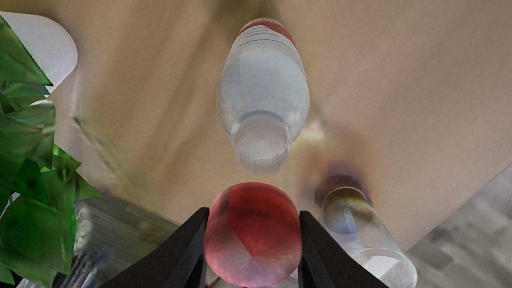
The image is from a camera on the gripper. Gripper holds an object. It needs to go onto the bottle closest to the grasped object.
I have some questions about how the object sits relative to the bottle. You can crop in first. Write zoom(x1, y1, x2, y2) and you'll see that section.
zoom(170, 70, 370, 270)
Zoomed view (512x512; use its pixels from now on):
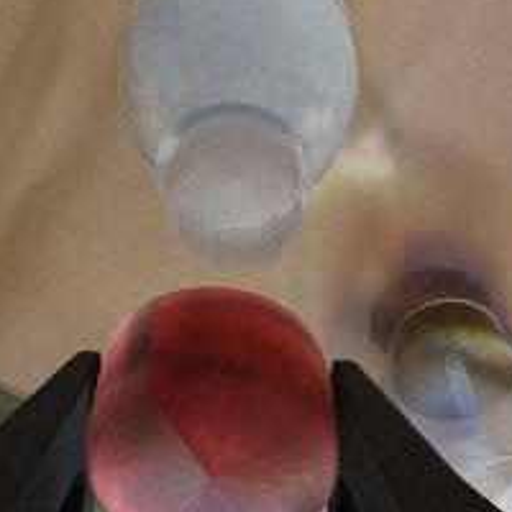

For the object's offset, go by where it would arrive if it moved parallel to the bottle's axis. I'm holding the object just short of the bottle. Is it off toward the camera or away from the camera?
It's off away from the camera.

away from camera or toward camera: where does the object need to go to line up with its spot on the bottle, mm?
toward camera, 1.0 mm

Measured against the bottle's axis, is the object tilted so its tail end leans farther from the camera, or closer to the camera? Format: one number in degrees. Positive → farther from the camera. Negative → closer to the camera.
-1

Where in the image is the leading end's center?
x=215, y=381

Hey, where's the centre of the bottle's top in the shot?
x=233, y=213

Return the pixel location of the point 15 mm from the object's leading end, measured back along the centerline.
x=213, y=464

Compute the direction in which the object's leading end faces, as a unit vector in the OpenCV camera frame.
[0.02, -0.48, 0.88]

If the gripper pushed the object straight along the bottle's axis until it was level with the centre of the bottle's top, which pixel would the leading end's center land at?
x=222, y=217
